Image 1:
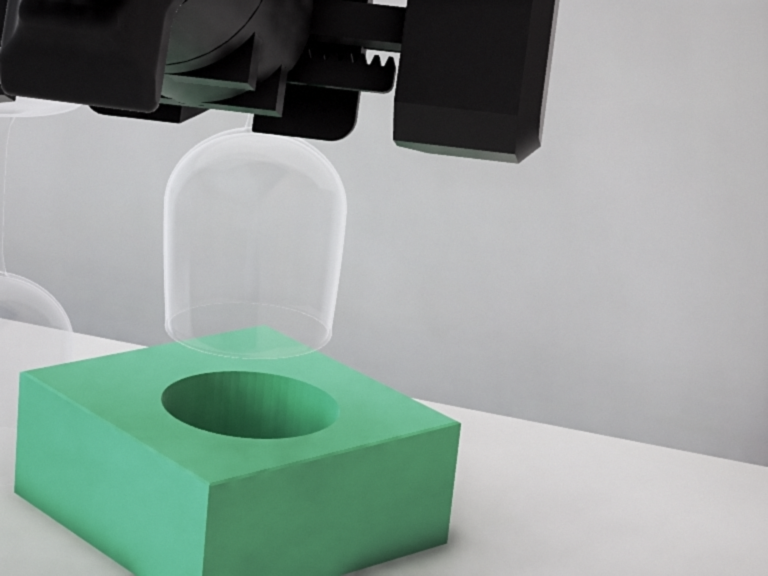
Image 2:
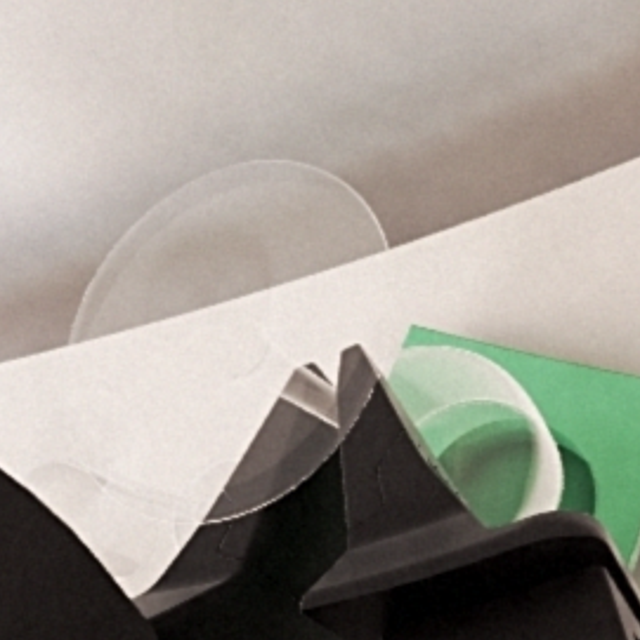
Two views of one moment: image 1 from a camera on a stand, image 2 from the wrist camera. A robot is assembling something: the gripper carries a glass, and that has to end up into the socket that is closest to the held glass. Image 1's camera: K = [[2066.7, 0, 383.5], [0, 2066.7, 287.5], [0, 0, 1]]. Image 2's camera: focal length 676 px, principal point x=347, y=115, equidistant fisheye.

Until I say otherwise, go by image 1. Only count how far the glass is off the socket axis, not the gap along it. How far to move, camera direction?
4.5 mm toward the camera.
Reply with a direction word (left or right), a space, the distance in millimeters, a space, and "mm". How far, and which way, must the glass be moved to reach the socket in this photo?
right 2.8 mm
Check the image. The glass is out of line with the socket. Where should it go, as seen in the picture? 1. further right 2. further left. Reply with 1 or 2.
1
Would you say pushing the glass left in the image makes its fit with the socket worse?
Yes
